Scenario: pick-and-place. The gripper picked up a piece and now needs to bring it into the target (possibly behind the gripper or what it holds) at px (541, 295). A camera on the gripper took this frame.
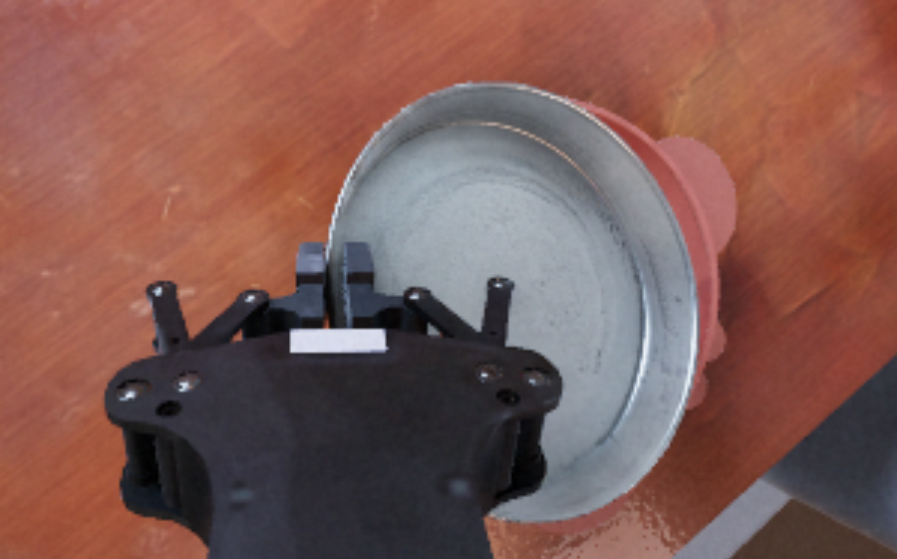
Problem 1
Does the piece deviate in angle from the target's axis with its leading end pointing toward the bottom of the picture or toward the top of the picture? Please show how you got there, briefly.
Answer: Leading end at (501, 296)
20 mm back along its center line: (534, 287)
If it were straight, that would be at (523, 303)
The difference has a component of 18.6 px toward the top of the picture
At about 3.15 px/mm, that's 18.6 / 3.15 = 5.9 mm
Its rear end leans asin(5.9 / 20) = 17° that way, so its leading end points toward the bottom of the picture
Answer: Down
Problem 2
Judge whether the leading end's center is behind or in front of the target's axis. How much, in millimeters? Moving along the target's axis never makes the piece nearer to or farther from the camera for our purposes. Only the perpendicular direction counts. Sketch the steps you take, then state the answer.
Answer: Leading end at (501, 296), target at (541, 295)
Gap along the axis ≈ 24.6 mm
Pushed straight in, it lands at (478, 288)
Its miss has a component of 62.7 px toward the viewer
Scale that way ≈ 2.45 px/mm
Offset = 62.7 / 2.45 = 25.6 mm
Answer: In front, 25.6 mm
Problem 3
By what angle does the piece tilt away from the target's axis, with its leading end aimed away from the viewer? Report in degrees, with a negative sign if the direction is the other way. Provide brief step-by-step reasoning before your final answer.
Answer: Leading end at (501, 296)
20 mm back along its center line: (534, 287)
If it were straight, that would be at (523, 303)
The difference has a component of 7.9 px away from the viewer
At about 2.95 px/mm, that's 7.9 / 2.95 = 2.7 mm
Its rear end leans asin(2.7 / 20) = 8° that way, so its leading end points toward the viewer
Answer: -8
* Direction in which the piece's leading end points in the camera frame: [-0.41, 0.22, 0.89]
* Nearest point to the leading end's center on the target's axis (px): (570, 303)
